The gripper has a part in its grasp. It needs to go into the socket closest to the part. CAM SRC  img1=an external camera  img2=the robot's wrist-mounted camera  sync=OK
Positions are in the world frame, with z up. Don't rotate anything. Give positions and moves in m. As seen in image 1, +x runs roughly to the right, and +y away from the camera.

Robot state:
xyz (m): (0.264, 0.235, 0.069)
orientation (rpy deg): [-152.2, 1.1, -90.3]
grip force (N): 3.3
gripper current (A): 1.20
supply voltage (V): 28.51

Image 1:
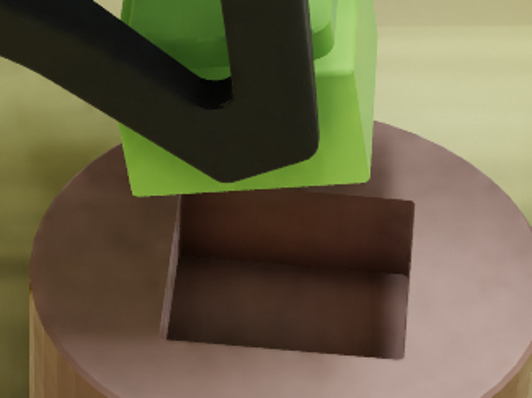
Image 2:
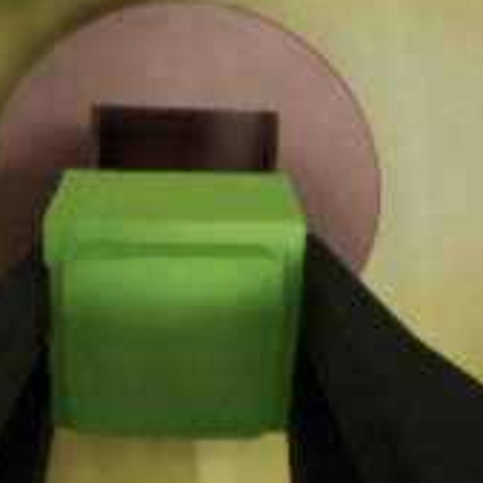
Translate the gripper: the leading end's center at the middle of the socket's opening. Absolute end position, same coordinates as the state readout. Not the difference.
(0.270, 0.235, 0.042)
